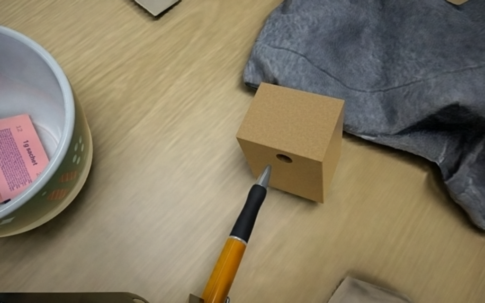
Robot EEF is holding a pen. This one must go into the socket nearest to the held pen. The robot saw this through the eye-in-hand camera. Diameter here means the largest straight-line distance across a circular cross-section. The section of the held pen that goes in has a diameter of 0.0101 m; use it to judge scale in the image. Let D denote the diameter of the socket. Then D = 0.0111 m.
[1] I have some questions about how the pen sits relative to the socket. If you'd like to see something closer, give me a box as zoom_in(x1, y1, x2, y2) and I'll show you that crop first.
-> zoom_in(200, 130, 310, 240)
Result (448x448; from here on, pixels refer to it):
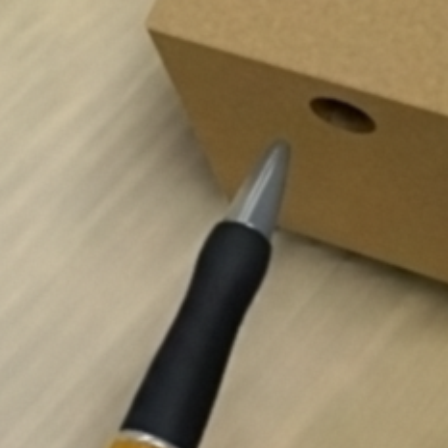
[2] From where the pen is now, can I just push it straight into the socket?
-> Not yet. Swing the pen's rear end 11° away from the camera, pivoting on its leading end. Shift the pen 6.8 mm right and 1.9 mm away from the camera. Then push it straight in.
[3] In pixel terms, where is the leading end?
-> [283, 143]
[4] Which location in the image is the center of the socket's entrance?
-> [342, 115]
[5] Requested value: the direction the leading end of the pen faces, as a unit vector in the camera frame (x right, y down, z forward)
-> [0.37, -0.77, 0.52]
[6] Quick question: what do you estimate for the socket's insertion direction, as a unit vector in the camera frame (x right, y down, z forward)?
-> [0.40, -0.85, 0.34]
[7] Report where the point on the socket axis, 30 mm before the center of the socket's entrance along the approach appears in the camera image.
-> [270, 289]
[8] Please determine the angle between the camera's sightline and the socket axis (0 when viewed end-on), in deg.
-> 68
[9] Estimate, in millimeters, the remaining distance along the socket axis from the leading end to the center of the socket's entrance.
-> 8.7 mm
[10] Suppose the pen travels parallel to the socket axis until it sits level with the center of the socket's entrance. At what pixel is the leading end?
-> [303, 94]
